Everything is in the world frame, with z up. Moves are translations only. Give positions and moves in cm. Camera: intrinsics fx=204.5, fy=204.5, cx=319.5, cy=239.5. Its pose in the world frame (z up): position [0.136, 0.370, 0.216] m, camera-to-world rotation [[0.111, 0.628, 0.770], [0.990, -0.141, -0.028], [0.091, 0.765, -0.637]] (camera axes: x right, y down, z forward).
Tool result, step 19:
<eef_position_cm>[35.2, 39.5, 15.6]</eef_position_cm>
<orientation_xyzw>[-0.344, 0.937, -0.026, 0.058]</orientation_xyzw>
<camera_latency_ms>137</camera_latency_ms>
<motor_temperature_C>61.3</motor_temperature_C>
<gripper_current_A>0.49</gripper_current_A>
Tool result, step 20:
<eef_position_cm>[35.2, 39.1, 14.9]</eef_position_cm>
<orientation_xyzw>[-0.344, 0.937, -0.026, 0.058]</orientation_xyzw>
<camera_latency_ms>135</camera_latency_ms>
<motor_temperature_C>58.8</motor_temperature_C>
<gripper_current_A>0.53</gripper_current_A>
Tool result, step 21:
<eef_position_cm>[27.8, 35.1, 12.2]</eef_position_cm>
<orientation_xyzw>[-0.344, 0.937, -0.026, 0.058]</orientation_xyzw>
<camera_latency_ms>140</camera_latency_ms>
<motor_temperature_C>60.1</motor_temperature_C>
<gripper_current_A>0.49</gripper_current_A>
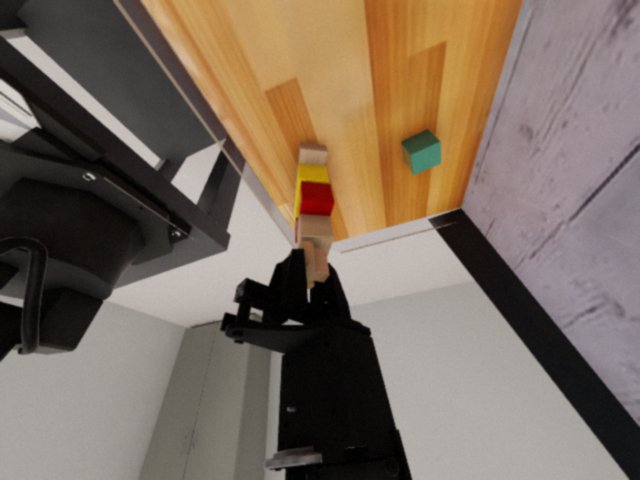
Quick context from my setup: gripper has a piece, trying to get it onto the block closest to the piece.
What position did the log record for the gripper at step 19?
[35.2, 39.5, 15.6]
